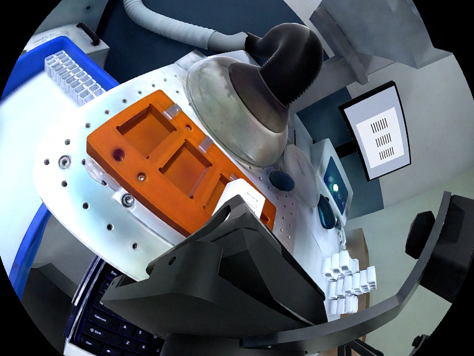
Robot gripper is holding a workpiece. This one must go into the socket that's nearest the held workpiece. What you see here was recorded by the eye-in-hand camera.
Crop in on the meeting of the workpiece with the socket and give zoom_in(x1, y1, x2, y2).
zoom_in(160, 130, 340, 310)
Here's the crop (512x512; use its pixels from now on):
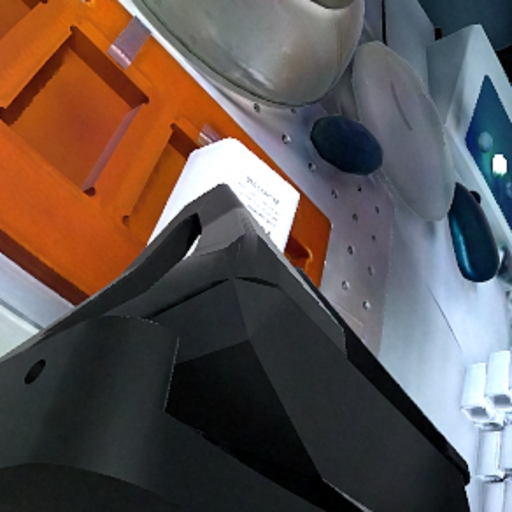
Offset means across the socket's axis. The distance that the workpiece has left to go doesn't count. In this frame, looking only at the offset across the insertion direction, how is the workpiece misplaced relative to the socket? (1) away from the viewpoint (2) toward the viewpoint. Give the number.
2
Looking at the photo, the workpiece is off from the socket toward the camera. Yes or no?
Yes
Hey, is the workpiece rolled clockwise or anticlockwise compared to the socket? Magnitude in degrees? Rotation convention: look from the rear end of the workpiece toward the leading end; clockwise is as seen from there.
anticlockwise, 4 degrees
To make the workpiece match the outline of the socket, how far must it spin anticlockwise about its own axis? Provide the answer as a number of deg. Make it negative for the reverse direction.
-4
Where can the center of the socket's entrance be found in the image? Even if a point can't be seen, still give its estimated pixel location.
(187, 202)
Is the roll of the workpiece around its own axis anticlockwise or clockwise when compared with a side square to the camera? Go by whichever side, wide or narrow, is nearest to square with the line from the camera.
clockwise
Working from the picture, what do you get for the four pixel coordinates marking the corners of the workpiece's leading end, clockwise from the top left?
(189, 151), (256, 205), (211, 325), (129, 278)
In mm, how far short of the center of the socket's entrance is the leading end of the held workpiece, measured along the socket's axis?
11.3 mm
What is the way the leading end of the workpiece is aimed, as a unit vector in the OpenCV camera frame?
[-0.62, 0.23, 0.75]
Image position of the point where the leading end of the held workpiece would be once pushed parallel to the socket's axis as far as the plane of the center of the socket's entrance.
(176, 244)
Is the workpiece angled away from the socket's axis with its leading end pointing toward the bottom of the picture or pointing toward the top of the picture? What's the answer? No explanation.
up
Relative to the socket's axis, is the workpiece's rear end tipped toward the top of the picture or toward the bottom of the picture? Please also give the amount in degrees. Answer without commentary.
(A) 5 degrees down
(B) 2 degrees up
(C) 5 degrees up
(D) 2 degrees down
A
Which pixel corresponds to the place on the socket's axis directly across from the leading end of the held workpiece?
(209, 194)
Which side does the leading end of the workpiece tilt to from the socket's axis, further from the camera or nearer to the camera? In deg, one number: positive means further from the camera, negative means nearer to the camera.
9
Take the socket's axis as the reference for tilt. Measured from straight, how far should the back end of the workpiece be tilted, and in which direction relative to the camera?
9°, away from the camera
